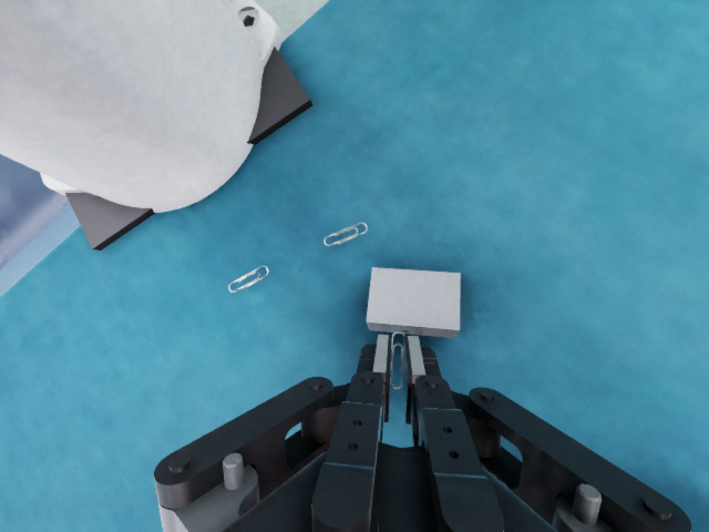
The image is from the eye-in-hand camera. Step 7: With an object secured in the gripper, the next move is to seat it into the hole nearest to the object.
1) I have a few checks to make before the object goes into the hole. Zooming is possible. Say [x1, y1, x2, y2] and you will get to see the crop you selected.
[340, 300, 460, 420]
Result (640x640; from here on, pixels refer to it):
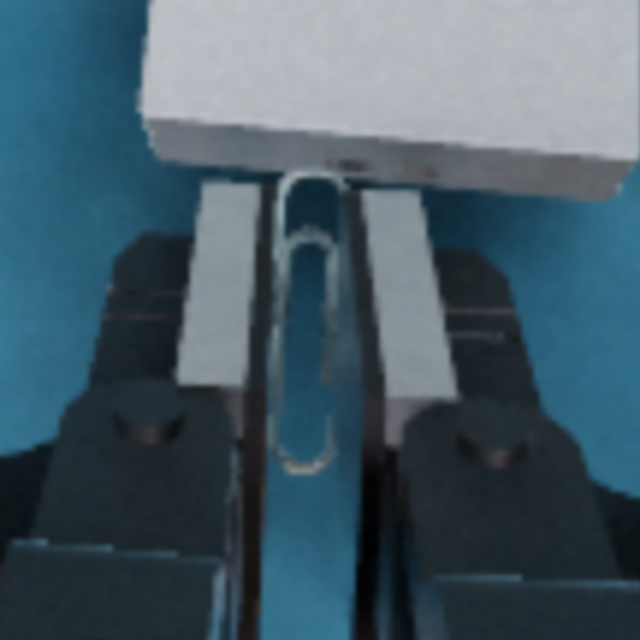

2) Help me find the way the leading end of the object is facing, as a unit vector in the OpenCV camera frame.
[0.11, -0.94, 0.33]

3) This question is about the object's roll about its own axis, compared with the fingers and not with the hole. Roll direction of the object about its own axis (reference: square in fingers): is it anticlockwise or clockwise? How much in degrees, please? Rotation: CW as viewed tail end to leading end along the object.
Hard to tell from this view: probably between 28 degrees clockwise and 8 degrees anticlockwise. I'd look again from closer, or from another side.

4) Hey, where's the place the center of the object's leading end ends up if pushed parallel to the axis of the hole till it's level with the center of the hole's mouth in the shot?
[317, 151]

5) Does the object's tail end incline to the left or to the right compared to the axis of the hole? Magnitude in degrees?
0 degrees

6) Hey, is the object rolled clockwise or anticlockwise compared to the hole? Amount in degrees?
Unclear from this view: probably between 24 degrees clockwise and 11 degrees anticlockwise. A closer look or another angle would help.

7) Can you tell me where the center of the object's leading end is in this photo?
[316, 165]

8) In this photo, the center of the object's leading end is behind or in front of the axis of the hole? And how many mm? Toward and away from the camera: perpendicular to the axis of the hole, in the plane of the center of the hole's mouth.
Unclear from this view: somewhere between 13 mm in front and 2 mm in front. A closer look or another angle would help.

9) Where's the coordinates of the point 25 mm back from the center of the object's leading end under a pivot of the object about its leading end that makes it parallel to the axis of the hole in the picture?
[296, 437]

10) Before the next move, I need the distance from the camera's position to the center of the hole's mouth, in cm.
19.3 cm

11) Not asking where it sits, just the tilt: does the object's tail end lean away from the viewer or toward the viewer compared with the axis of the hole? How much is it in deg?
away, 3 degrees

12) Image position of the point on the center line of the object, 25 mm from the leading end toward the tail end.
[298, 438]

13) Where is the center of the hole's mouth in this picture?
[382, 168]

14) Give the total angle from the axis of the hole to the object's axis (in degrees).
3 degrees

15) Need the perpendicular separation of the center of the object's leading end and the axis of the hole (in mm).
8 mm
